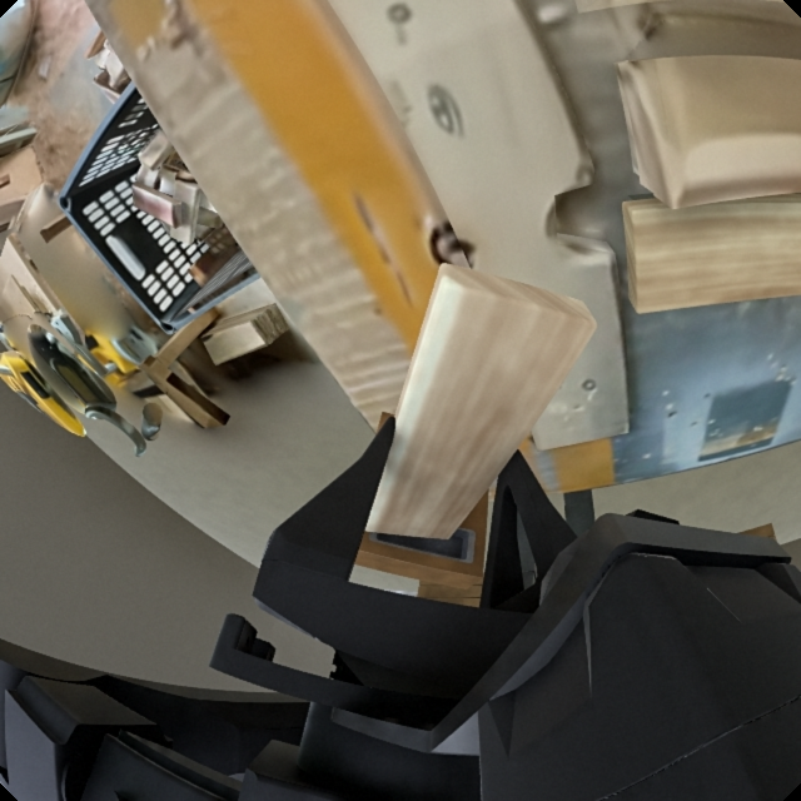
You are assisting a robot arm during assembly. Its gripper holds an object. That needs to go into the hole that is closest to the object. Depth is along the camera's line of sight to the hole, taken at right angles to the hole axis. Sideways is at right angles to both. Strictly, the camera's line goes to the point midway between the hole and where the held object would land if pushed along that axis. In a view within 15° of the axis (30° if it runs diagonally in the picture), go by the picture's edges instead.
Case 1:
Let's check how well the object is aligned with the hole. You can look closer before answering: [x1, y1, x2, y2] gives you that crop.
[240, 330, 600, 690]
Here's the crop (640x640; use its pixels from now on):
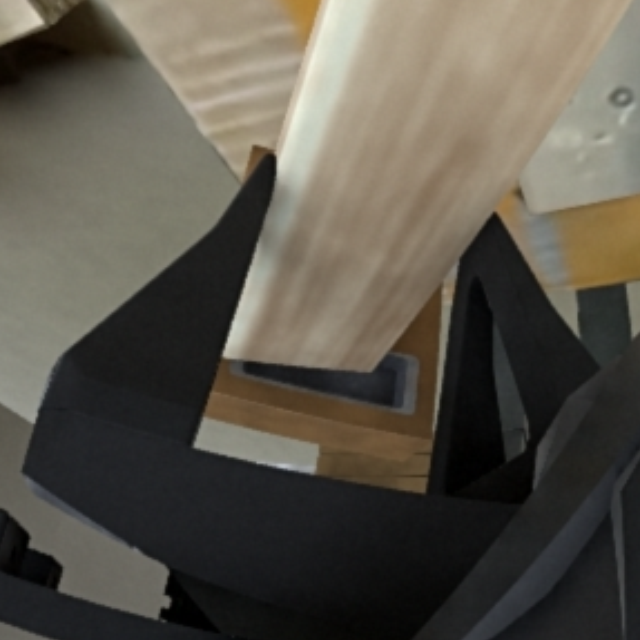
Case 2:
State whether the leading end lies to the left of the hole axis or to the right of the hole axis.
Left
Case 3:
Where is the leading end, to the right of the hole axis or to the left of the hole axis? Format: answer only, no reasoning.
Left
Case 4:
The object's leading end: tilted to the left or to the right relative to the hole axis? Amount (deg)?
Right, 1°
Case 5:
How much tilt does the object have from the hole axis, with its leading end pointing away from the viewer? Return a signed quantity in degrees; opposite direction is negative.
-1
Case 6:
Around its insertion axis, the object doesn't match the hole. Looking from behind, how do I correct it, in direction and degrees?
Clockwise by 9°
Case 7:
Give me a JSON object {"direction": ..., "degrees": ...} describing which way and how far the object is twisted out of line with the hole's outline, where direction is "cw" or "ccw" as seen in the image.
{"direction": "ccw", "degrees": 9}
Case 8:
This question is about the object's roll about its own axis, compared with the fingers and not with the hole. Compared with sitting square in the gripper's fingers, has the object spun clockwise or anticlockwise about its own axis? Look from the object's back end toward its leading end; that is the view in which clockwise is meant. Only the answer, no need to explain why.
Anticlockwise
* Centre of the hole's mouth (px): (328, 366)
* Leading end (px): (298, 347)
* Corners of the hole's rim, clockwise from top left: (253, 321), (408, 358), (402, 409), (241, 372)
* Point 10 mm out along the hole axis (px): (336, 354)
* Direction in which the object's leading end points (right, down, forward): [-0.21, 0.68, 0.71]
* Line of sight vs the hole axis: 26°
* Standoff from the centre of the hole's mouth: 1.2 mm
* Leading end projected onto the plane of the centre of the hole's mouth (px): (297, 348)
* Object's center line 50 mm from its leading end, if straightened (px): (342, 271)
